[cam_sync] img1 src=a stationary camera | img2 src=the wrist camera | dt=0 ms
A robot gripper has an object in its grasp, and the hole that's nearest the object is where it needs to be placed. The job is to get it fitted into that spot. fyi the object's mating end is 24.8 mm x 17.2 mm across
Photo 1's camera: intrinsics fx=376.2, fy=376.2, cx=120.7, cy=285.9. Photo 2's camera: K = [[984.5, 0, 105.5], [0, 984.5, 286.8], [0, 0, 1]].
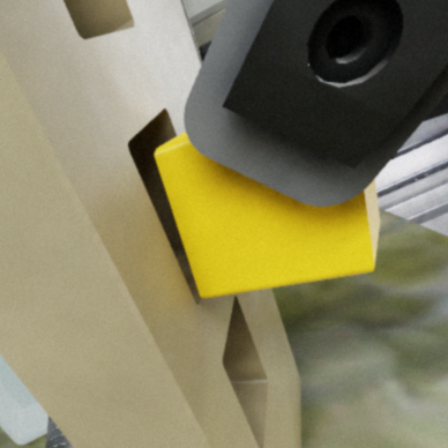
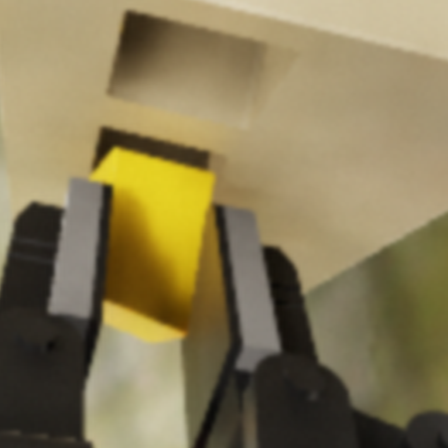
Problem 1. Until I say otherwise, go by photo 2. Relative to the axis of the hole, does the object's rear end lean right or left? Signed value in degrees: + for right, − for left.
+1
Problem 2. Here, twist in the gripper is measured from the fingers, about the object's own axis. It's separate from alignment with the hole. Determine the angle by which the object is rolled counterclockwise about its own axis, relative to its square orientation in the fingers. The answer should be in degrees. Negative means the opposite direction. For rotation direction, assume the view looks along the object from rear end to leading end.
-5
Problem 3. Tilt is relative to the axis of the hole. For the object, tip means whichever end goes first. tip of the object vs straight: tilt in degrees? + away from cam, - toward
-2°
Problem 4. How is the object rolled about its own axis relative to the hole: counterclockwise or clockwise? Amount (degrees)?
Clockwise, 8°
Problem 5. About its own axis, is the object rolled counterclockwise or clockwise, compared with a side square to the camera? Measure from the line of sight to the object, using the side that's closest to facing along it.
Clockwise
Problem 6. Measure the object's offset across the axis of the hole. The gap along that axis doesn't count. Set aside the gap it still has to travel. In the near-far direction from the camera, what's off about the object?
It's too far from the camera.
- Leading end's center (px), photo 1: (191, 213)
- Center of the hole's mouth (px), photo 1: (181, 205)
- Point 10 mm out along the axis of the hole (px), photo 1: (240, 187)
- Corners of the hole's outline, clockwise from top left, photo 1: (126, 143), (166, 106), (217, 244), (198, 308)
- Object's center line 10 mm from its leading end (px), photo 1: (252, 197)
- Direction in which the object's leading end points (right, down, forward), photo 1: [-0.85, 0.15, 0.50]
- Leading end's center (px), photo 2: (148, 176)
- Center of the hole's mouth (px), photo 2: (154, 166)
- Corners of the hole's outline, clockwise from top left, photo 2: (100, 125), (231, 156), (200, 201), (89, 175)
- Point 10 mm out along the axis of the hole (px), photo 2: (142, 222)
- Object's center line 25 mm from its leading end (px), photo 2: (119, 318)
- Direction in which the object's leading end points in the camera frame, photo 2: [0.20, -0.97, 0.14]
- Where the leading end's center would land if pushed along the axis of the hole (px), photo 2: (150, 168)
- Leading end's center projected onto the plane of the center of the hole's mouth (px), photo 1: (184, 215)
